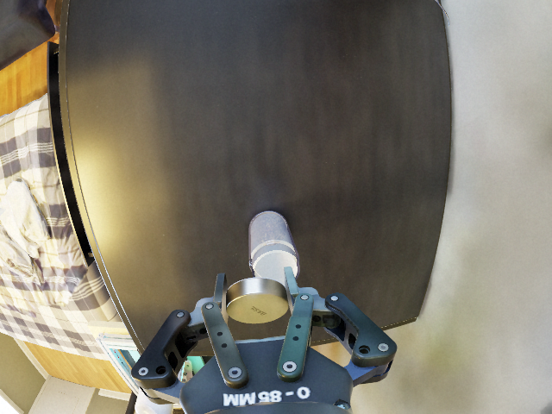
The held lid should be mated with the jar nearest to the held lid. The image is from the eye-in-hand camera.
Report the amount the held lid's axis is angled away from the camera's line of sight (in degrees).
57.5
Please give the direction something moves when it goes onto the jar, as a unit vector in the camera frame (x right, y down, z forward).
[-0.10, -0.33, 0.94]
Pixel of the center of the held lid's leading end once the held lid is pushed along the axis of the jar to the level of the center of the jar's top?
[254, 268]
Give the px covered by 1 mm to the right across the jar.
1.2
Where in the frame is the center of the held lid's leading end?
[256, 294]
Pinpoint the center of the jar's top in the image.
[274, 263]
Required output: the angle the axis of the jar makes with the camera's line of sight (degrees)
32.2
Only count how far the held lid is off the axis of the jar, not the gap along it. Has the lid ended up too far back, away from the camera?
Yes
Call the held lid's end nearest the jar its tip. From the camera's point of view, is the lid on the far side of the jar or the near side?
The far side
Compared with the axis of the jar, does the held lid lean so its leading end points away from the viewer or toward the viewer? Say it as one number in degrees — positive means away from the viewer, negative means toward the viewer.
-18.8
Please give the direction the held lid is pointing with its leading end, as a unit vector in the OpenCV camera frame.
[-0.12, -0.61, 0.78]
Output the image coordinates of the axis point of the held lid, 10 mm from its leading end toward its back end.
[257, 306]
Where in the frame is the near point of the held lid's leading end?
[253, 277]
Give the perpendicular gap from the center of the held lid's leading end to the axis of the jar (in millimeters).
17.6
